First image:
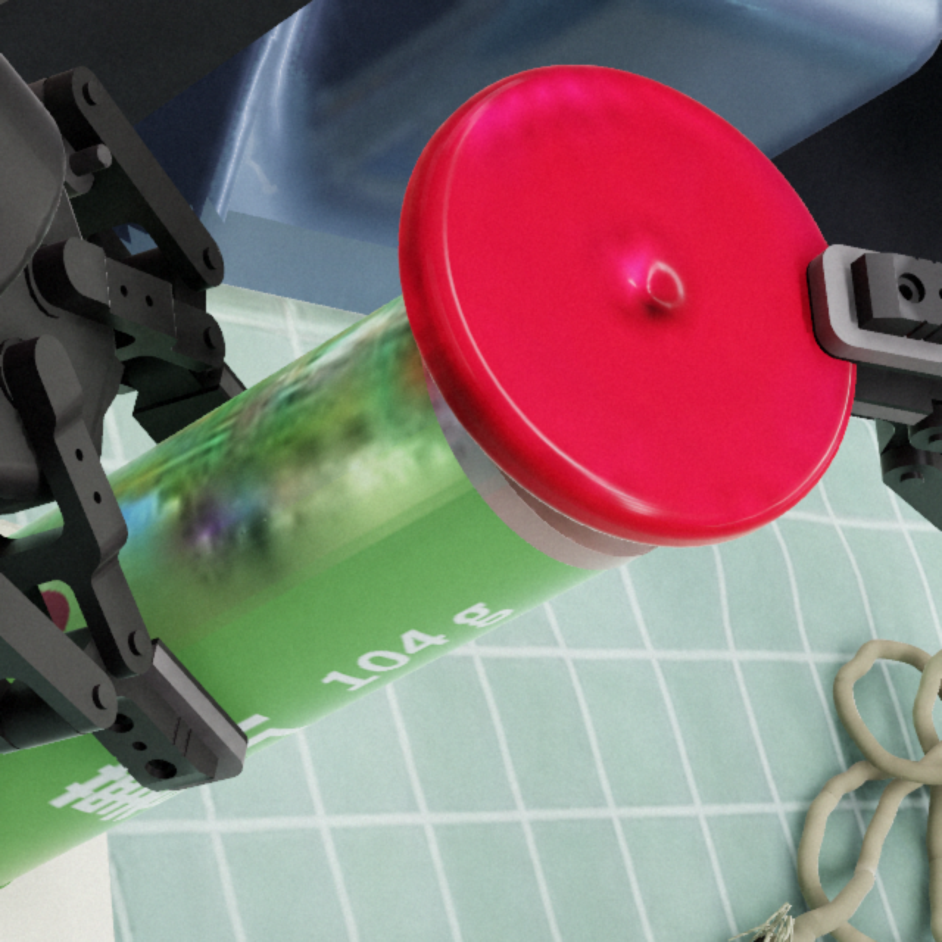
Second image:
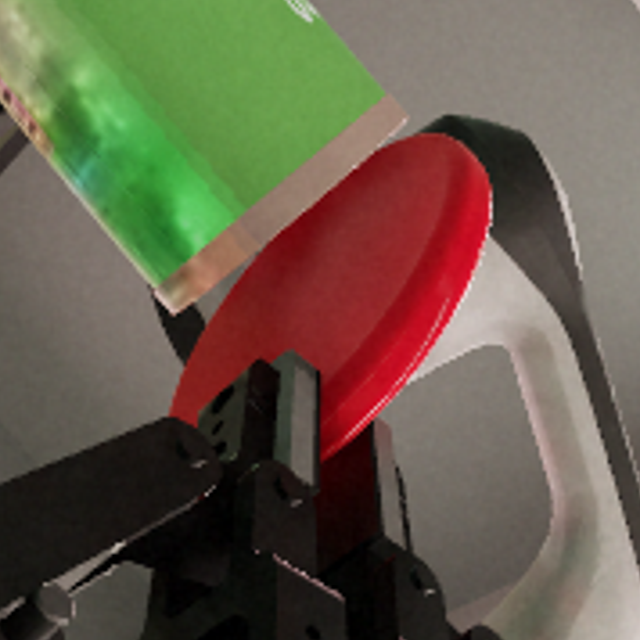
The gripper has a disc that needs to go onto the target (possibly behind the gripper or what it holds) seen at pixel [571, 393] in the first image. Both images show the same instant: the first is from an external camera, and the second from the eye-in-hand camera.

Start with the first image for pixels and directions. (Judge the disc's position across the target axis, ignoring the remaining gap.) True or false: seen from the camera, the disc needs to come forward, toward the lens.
True

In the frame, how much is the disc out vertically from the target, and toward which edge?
8.8 mm, toward the top edge

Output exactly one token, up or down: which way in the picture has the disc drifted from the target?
up

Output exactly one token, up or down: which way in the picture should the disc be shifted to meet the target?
down

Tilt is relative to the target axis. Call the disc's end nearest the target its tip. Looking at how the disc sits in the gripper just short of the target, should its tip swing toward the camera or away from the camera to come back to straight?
Its tip should swing 15° toward the camera.

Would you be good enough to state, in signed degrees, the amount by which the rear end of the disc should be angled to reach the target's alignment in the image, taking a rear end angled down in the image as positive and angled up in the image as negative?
+6°

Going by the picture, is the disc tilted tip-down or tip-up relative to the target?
tip-down

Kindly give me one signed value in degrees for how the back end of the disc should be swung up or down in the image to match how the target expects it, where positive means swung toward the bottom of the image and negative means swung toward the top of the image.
+6°
